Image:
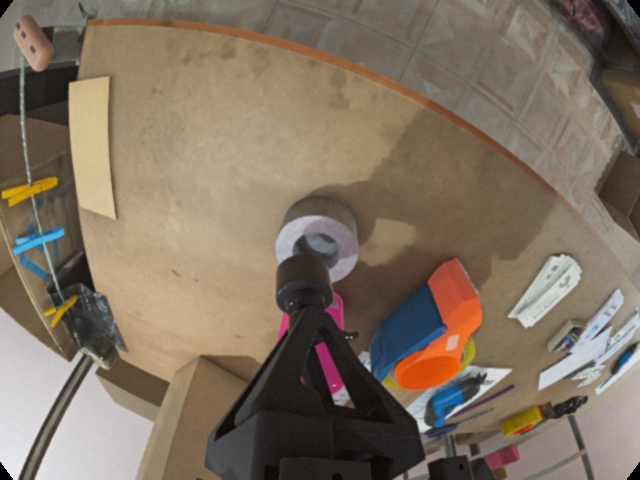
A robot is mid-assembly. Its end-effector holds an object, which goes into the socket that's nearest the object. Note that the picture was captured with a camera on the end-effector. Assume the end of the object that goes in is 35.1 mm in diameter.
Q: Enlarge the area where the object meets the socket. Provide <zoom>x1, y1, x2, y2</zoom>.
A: <zoom>240, 180, 380, 320</zoom>
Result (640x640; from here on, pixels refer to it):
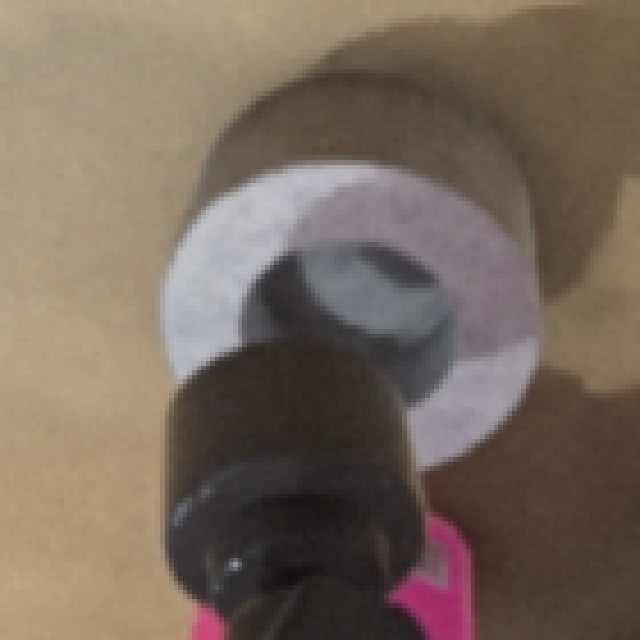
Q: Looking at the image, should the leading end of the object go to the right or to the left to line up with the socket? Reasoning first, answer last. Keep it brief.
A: Leading end at (285, 434), socket at (348, 335)
Gap along the axis ≈ 29.1 mm
Pushed straight in, it lands at (304, 321)
Its miss has a component of 45.6 px to the left
Scale that way ≈ 6.13 px/mm
Offset = 45.6 / 6.13 = 7.4 mm
Answer: Right
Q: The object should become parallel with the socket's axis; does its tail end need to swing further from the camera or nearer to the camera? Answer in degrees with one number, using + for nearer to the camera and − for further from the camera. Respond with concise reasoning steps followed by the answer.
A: If it were straight, the object would be seen about 40° from end-on
It's seen about 44° from end-on
Its tail end leans 44 - 40 = 4° further from the camera, so its leading end points nearer to the camera
Answer: 4
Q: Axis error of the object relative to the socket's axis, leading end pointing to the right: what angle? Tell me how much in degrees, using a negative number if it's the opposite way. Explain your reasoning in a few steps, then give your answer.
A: Leading end at (285, 434)
20 mm back along its center line: (294, 538)
If it were straight, that would be at (269, 530)
The difference has a component of 26.5 px to the right
At about 7.62 px/mm, that's 26.5 / 7.62 = 3.5 mm
Its tail end leans asin(3.5 / 20) = 10° that way, so its leading end points to the left
Answer: -10
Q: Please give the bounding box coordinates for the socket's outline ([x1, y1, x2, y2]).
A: [239, 239, 458, 421]
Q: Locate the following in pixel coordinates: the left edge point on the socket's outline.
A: (239, 319)
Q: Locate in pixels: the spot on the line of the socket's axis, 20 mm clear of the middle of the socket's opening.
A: (339, 410)
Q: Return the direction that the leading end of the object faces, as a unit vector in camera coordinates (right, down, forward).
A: [-0.11, -0.59, 0.80]
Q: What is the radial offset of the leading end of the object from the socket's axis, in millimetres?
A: 7.6 mm
